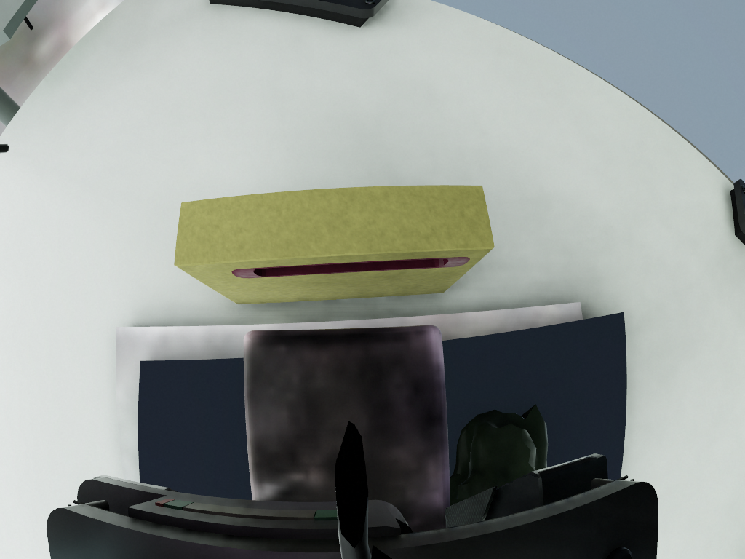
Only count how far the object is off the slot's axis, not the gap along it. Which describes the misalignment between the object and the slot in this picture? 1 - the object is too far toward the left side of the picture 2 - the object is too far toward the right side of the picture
1
